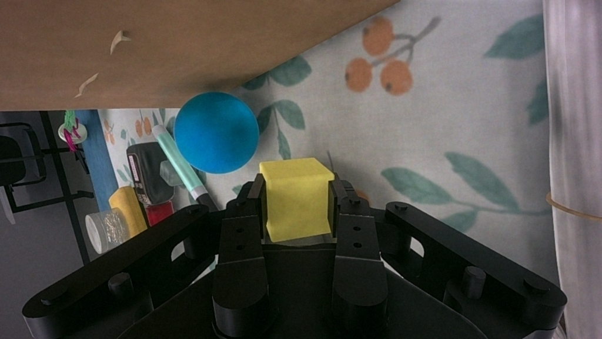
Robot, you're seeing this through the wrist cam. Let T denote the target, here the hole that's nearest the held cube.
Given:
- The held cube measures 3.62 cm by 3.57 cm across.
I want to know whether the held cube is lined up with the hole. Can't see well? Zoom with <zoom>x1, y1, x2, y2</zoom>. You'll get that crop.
<zoom>230, 140, 370, 280</zoom>
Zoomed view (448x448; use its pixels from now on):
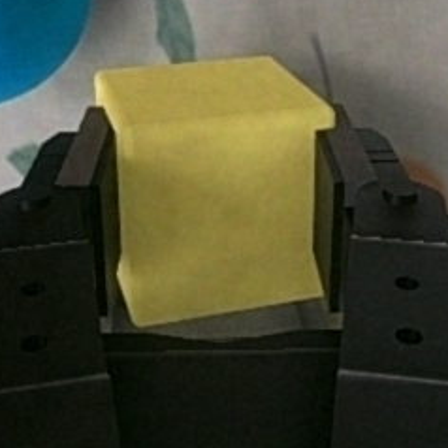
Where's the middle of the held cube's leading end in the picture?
[210, 265]
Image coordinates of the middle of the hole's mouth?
[209, 283]
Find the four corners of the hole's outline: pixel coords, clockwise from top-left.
[111, 242], [295, 236], [331, 333], [98, 343]
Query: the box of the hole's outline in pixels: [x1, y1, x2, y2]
[98, 236, 331, 343]
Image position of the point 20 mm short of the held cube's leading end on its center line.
[208, 169]
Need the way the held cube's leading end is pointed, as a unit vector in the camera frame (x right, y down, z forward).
[0.01, 0.95, 0.30]
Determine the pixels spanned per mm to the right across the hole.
5.3
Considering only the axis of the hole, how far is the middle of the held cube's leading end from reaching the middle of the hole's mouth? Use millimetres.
1.3 mm
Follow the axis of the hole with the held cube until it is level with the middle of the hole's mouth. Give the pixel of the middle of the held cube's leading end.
[210, 271]
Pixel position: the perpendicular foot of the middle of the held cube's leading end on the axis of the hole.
[209, 276]
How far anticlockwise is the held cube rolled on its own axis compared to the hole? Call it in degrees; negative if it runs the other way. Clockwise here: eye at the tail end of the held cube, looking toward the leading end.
12
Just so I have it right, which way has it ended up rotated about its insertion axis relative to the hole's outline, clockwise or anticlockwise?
Anticlockwise
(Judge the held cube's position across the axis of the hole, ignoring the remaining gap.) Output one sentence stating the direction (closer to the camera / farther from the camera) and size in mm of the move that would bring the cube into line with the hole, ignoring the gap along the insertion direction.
Move it 4.6 mm closer to the camera.
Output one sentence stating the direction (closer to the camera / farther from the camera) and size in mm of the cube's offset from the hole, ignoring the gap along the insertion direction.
The cube is 4.6 mm farther from the camera.
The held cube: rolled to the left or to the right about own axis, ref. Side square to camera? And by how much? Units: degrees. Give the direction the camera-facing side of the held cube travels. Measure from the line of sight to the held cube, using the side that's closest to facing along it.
15 deg right
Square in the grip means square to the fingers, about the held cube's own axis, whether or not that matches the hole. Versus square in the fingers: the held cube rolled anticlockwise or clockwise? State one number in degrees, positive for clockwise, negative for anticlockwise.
-15
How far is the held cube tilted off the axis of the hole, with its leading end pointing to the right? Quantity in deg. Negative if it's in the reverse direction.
0
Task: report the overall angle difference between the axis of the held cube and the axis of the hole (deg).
2
